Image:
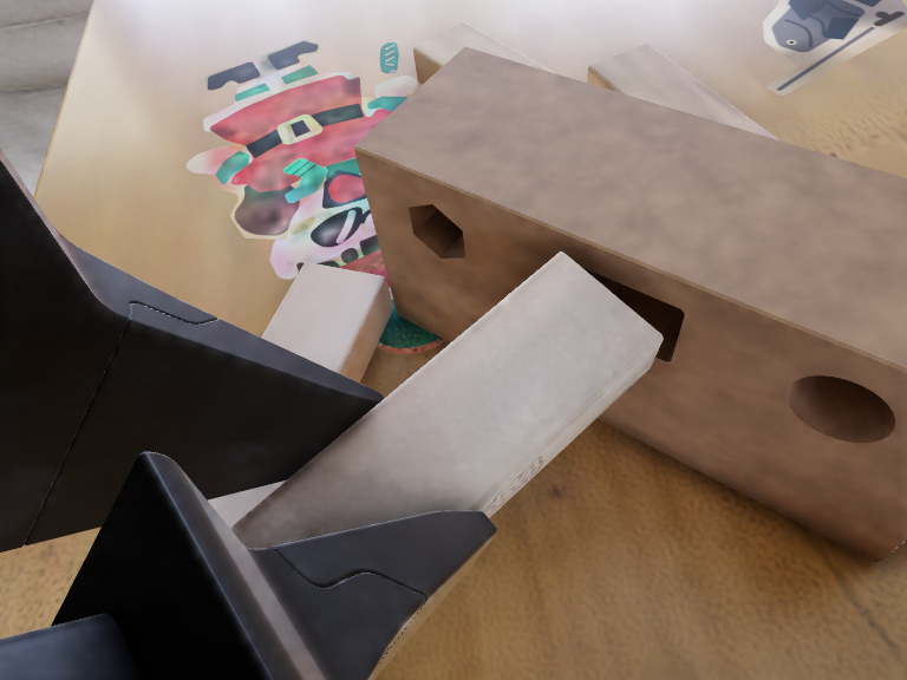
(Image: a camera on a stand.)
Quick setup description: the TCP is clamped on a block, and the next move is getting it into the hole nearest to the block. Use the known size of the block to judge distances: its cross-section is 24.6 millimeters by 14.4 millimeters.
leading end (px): (606, 309)
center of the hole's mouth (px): (612, 309)
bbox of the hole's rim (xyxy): [550, 254, 685, 363]
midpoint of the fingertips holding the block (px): (415, 477)
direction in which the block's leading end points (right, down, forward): [0.75, -0.63, 0.23]
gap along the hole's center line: 4 mm
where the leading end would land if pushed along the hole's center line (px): (617, 294)

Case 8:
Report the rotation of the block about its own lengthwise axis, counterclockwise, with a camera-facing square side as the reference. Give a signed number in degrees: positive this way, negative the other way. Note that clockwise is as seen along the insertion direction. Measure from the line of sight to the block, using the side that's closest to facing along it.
16

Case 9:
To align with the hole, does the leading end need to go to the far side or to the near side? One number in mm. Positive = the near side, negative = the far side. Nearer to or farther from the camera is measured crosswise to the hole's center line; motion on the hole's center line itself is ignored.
-5

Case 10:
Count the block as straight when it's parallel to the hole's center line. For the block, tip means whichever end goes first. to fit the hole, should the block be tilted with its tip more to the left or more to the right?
left

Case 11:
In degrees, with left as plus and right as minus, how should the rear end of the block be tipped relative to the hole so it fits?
-12°

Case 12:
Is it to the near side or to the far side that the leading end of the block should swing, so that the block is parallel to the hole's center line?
far side

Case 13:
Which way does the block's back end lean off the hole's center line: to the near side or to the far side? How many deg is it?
far side, 10 degrees

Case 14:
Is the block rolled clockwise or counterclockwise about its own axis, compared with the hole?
clockwise
